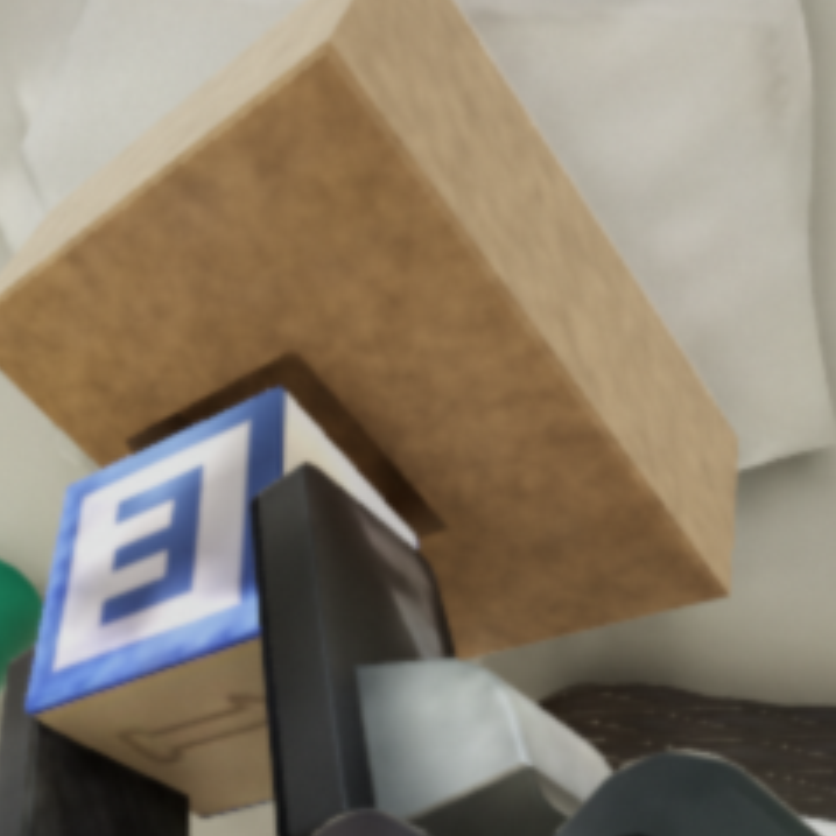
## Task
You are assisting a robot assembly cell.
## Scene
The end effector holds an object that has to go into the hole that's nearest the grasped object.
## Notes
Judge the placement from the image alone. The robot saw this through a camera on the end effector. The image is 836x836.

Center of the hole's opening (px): (281, 483)
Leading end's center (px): (244, 510)
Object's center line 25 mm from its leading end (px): (233, 696)
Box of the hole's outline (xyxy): [122, 348, 449, 589]
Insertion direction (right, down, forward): [0.32, -0.73, 0.61]
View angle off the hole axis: 47.4 deg
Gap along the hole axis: 12.6 mm
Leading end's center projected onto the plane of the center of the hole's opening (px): (276, 440)

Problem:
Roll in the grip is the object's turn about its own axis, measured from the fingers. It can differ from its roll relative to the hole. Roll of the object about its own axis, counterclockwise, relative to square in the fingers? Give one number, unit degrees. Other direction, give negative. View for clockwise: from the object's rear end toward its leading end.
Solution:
-6.9

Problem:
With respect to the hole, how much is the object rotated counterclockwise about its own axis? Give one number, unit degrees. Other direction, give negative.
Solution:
-8.0

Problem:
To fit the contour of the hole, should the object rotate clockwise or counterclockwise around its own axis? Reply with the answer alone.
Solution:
Counterclockwise

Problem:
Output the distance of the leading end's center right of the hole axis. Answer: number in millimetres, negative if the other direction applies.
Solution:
-2.8

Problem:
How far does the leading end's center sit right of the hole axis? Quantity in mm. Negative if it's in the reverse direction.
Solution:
-2.8

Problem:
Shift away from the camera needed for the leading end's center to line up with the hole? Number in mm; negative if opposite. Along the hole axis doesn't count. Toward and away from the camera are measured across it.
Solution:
+6.9

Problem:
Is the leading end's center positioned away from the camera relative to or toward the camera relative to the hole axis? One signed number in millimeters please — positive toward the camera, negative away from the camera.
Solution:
+6.9
